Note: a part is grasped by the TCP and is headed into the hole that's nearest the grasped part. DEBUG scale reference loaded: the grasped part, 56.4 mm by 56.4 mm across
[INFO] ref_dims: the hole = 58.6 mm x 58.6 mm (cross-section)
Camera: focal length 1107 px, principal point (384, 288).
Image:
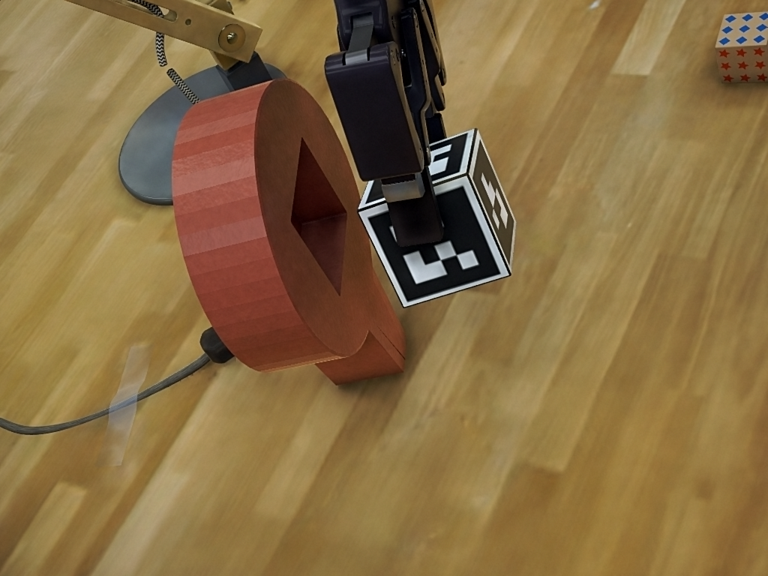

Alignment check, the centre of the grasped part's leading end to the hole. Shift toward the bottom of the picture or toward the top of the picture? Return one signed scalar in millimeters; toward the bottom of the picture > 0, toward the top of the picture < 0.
-16
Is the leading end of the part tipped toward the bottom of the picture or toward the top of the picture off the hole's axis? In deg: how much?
Down, 5°
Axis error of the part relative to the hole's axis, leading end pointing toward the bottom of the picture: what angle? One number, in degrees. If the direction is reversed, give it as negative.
5
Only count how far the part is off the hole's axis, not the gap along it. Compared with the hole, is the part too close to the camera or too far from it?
Too far
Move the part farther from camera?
No
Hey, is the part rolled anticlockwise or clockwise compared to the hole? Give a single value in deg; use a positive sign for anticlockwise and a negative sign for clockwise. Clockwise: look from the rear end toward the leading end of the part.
-21
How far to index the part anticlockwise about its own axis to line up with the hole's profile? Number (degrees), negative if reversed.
21
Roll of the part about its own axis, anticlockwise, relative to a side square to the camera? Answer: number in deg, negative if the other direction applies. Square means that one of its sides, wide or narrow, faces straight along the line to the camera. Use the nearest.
23
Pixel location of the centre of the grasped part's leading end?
(388, 234)
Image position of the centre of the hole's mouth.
(321, 217)
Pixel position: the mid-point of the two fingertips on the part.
(431, 218)
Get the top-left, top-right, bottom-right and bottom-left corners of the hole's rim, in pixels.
(301, 136), (347, 212), (340, 297), (290, 221)
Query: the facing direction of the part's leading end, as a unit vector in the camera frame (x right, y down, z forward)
[-0.91, 0.28, 0.32]
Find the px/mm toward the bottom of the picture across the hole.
2.0
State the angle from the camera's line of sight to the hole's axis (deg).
70°
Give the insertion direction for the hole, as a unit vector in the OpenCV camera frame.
[-0.93, 0.21, 0.31]
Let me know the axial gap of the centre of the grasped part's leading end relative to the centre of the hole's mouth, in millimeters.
30 mm
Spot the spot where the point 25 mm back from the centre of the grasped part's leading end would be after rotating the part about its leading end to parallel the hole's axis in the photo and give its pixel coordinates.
(435, 223)
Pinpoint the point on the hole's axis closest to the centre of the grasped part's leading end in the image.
(377, 203)
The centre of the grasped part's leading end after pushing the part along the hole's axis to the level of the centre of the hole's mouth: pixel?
(332, 247)
